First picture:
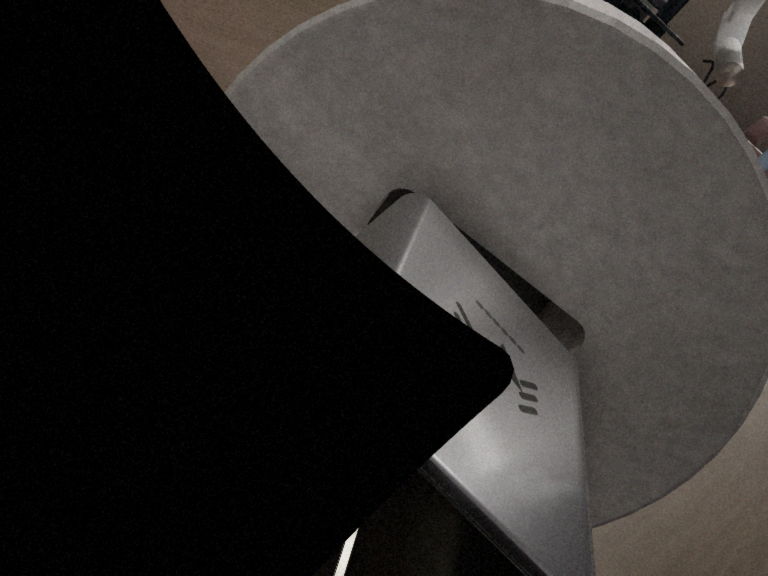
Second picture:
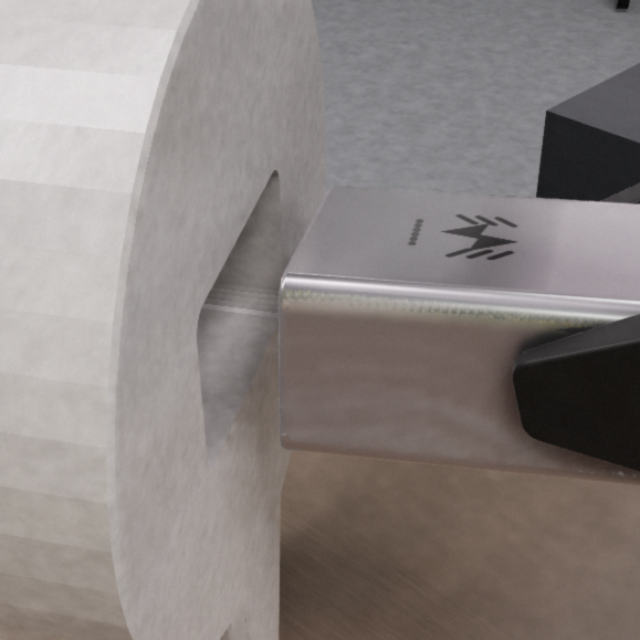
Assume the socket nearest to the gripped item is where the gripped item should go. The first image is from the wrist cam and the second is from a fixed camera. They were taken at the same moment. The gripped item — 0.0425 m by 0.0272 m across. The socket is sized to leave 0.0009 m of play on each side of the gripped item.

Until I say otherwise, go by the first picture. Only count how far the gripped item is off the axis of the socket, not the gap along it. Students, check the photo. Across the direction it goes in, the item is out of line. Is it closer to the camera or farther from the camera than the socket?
Closer
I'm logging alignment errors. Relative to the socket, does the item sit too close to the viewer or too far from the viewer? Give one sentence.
It sits too close to the viewer.
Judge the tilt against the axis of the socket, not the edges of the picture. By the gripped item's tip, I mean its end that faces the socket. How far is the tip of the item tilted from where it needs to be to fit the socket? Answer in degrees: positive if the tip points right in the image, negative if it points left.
-3.2°
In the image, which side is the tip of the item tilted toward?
Left
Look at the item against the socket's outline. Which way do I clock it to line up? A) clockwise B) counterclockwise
B
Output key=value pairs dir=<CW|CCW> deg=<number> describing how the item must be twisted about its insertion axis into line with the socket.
dir=CCW deg=11.1
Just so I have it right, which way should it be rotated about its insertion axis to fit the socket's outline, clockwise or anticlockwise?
Anticlockwise
